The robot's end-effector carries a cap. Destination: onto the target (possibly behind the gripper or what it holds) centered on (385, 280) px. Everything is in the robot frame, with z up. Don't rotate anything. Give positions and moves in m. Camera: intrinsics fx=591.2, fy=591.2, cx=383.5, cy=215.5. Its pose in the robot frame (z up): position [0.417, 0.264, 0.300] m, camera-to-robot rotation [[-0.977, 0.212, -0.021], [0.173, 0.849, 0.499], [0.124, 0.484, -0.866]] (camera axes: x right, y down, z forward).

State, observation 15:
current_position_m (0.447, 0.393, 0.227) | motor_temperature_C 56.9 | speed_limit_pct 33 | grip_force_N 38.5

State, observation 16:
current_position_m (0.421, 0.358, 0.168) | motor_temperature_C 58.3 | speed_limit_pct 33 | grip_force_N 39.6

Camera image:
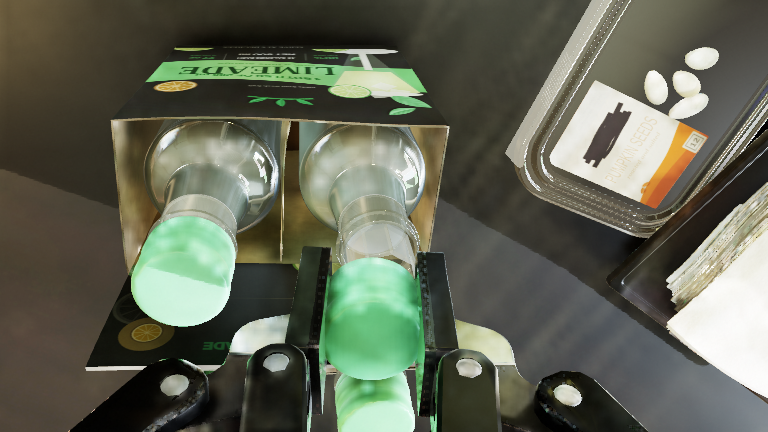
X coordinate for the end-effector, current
0.421
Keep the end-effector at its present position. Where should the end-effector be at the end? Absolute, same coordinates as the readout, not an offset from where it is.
(0.421, 0.358, 0.168)
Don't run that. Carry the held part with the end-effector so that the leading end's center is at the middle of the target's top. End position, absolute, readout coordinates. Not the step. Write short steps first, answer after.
Now at (0.421, 0.358, 0.168)
Move by (-0.004, 0.002, -0.009)
x: 0.421 - 0.004 = 0.417
y: 0.358 + 0.002 = 0.360
z: 0.168 - 0.009 = 0.159
=> (0.417, 0.360, 0.159)
